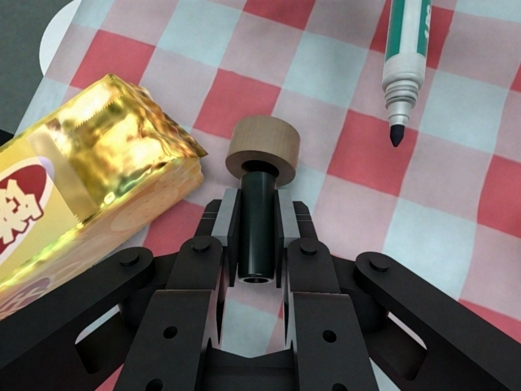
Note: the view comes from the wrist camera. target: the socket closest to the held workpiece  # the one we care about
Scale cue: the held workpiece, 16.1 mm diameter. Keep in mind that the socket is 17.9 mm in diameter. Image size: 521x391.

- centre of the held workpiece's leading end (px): [258, 180]
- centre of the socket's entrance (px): [260, 170]
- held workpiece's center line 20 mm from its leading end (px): [257, 221]
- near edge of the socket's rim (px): [262, 160]
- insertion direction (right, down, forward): [0.18, -0.89, 0.41]
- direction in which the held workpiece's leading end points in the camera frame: [0.02, -0.88, 0.48]
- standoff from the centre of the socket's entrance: 5 mm
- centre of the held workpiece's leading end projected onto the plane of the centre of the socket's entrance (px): [260, 171]
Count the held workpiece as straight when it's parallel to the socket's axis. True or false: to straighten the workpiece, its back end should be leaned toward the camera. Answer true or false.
false
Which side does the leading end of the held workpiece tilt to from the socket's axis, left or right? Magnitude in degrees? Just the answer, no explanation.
9° left
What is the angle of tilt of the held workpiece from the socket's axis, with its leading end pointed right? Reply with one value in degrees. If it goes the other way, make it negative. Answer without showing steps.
-9
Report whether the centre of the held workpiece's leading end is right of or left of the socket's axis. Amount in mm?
0 mm
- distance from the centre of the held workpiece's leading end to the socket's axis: 0 mm
